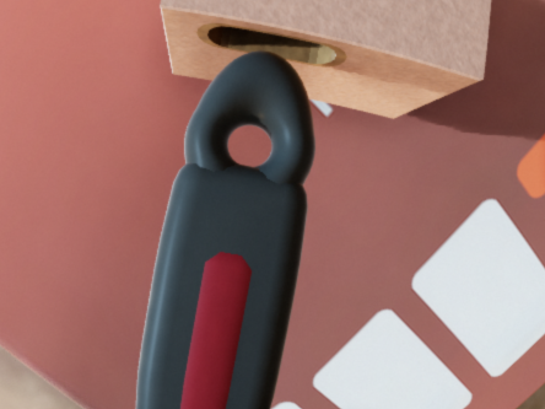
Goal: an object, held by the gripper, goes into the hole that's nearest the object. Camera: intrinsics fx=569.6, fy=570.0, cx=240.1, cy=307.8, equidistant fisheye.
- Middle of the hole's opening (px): (271, 45)
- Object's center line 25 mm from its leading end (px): (246, 165)

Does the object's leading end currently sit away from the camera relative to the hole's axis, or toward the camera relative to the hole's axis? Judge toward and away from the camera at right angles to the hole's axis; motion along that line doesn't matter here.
Toward

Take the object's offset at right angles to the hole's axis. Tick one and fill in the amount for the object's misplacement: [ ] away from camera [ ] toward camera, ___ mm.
Toward camera, 2 mm
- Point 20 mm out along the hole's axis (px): (255, 134)
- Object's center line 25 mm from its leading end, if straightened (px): (247, 166)
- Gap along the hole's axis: 2 mm
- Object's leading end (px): (267, 52)

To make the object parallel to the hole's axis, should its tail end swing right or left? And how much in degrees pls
0°
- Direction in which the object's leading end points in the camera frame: [0.18, -0.98, -0.11]
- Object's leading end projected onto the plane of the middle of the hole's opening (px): (269, 42)

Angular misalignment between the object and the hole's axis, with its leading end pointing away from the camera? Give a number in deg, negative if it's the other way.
2
